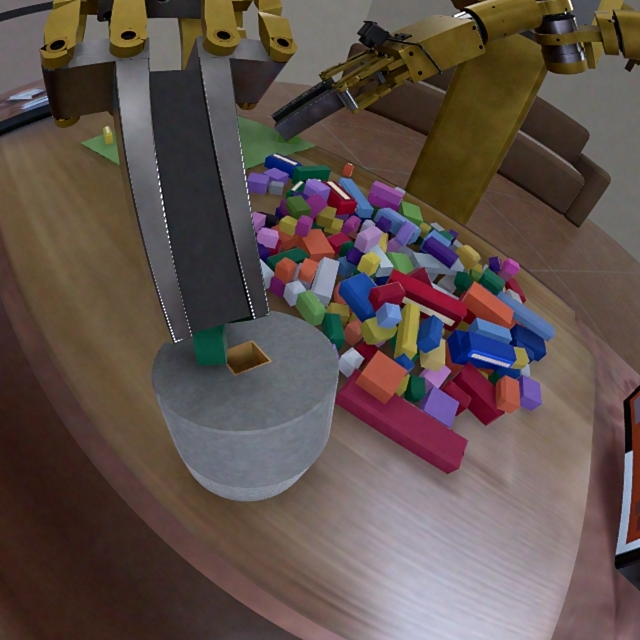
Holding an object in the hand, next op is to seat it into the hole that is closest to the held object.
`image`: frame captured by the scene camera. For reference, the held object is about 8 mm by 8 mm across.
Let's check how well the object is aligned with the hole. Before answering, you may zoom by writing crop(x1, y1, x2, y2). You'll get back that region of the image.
crop(110, 250, 300, 440)
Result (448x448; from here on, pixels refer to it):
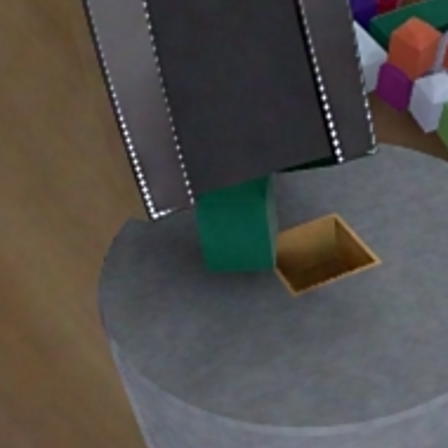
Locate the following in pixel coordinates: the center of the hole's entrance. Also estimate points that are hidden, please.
(316, 252)
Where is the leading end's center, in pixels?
(243, 248)
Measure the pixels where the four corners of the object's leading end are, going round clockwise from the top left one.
(215, 229), (278, 227), (274, 269), (207, 271)
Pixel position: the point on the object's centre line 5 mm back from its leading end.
(238, 215)
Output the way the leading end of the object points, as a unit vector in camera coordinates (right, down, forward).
[-0.06, 0.84, 0.54]
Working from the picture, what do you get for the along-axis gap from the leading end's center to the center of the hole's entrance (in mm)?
2
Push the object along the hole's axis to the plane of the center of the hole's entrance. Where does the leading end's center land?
(245, 263)
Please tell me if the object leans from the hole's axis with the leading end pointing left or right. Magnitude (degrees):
1 deg right
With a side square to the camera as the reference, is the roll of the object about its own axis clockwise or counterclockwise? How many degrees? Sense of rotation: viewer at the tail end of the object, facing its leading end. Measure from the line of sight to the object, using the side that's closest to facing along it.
11 deg clockwise
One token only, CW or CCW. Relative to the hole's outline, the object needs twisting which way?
CCW
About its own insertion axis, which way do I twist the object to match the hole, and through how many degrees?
Counterclockwise, through 28 degrees.
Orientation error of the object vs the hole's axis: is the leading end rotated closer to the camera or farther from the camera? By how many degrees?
0 deg
